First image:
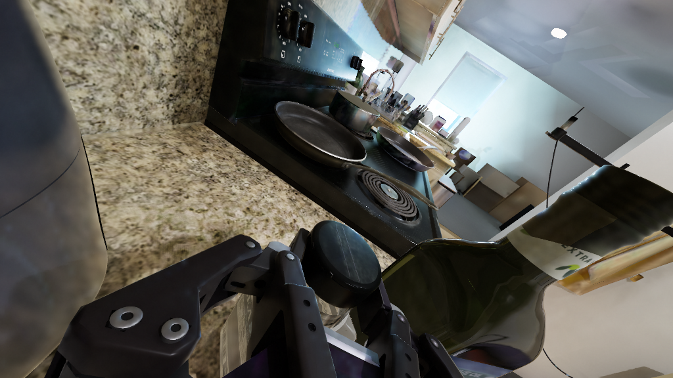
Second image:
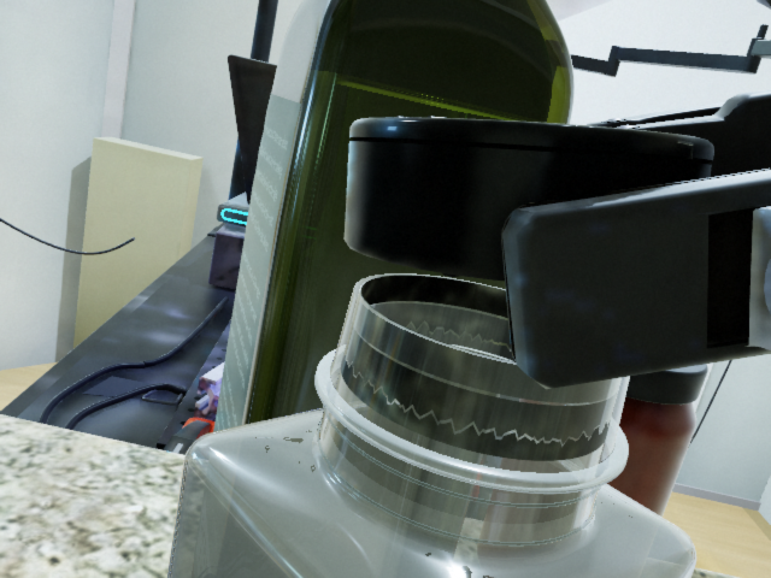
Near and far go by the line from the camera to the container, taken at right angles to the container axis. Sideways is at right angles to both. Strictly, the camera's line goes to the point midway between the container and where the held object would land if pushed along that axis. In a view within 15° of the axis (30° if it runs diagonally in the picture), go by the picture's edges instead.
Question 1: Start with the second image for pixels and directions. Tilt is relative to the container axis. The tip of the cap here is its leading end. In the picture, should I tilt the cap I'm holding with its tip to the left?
Yes

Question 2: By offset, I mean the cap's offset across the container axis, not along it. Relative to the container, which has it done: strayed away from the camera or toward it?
toward

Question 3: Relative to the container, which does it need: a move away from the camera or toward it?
away

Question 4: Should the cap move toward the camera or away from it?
away
